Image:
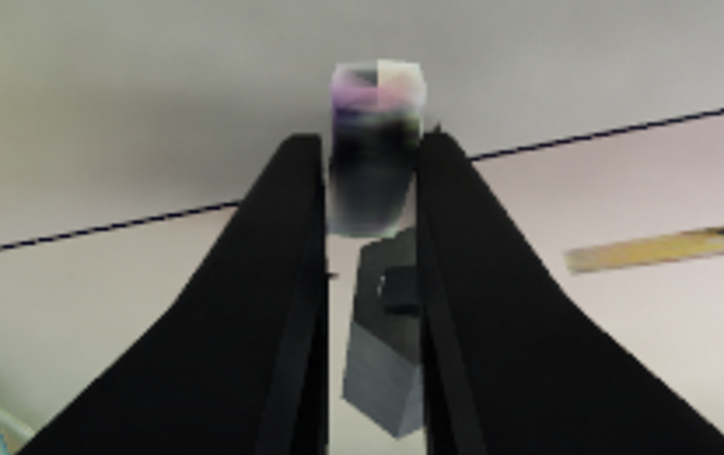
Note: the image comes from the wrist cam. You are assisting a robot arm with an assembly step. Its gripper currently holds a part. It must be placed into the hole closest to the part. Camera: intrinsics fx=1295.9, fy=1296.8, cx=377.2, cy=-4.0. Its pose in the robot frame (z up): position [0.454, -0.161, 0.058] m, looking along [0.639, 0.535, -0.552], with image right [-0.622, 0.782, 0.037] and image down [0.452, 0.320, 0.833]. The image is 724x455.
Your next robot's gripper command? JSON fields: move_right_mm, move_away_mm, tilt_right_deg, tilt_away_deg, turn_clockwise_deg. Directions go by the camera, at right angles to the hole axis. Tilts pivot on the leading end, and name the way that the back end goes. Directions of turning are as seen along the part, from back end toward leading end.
{"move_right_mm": 7.1, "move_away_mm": -3.9, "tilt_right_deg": 0, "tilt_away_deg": 1, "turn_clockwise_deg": 0}
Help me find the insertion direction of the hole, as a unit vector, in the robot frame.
[0.82, 0.57, 0.00]
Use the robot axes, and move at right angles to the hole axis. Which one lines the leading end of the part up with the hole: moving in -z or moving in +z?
+z
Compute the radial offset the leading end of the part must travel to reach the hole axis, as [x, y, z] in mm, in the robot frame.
[-3.5, 5.0, 5.3]
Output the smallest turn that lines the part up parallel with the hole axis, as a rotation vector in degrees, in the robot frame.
[1, -1, 0]
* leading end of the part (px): [361, 216]
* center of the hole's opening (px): [423, 290]
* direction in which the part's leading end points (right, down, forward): [-0.06, 0.54, 0.84]
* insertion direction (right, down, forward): [-0.06, 0.55, 0.83]
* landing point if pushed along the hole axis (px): [358, 240]
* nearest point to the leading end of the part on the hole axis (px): [428, 268]
